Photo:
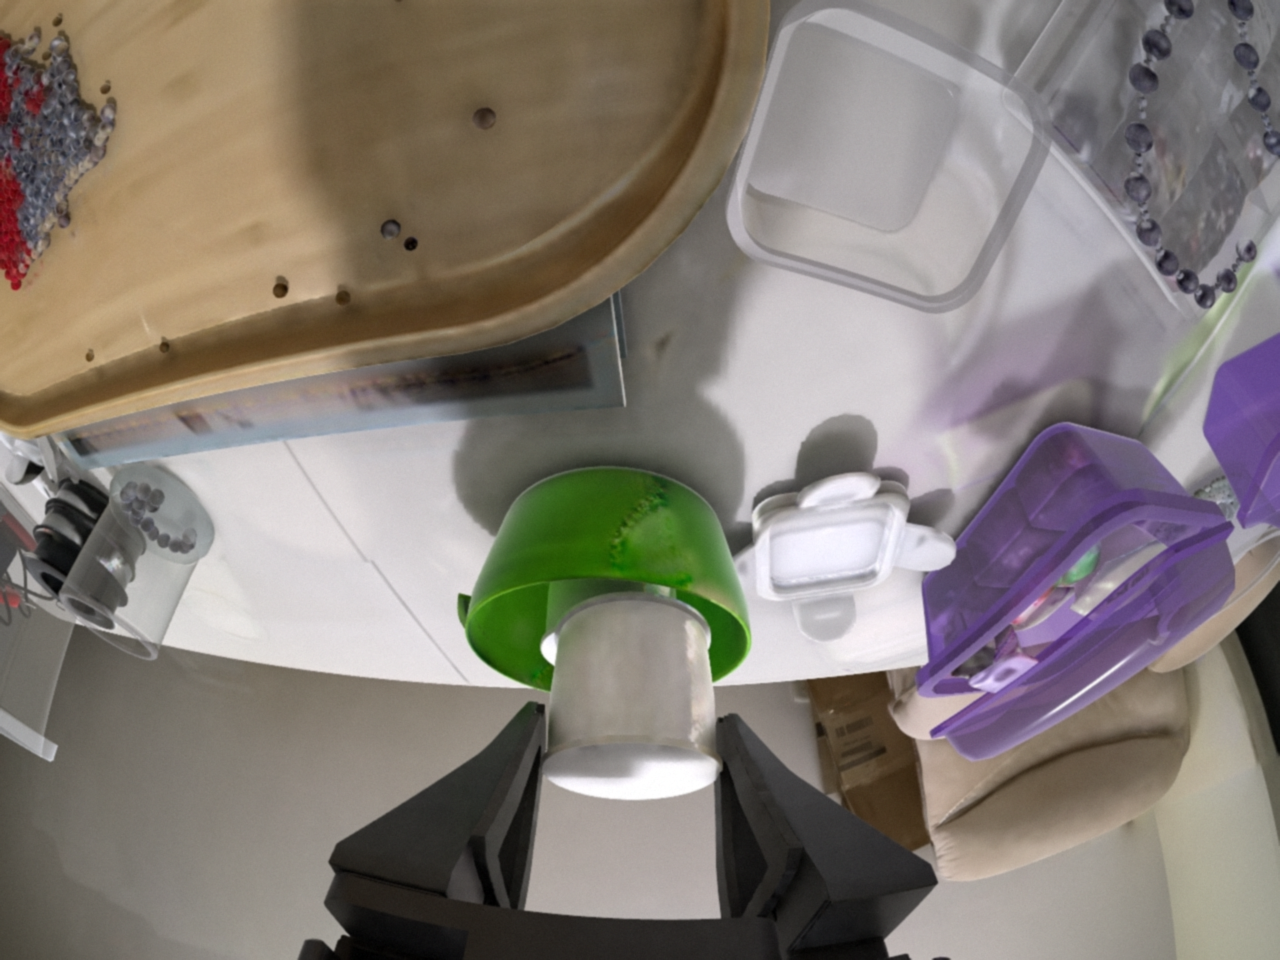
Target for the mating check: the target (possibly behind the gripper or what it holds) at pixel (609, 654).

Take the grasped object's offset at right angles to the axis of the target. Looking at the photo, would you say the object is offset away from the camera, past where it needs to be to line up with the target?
No
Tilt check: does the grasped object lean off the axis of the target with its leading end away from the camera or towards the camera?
away
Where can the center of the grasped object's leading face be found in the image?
(632, 637)
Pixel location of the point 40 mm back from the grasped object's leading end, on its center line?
(631, 757)
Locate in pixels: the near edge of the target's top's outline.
(609, 622)
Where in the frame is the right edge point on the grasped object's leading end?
(709, 638)
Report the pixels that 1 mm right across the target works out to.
2.9
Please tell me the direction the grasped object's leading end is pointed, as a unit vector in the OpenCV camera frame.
[0.00, -0.65, 0.76]
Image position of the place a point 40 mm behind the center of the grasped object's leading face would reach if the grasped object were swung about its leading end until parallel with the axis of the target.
(630, 762)
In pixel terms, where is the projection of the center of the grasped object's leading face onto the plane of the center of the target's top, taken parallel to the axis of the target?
(632, 626)
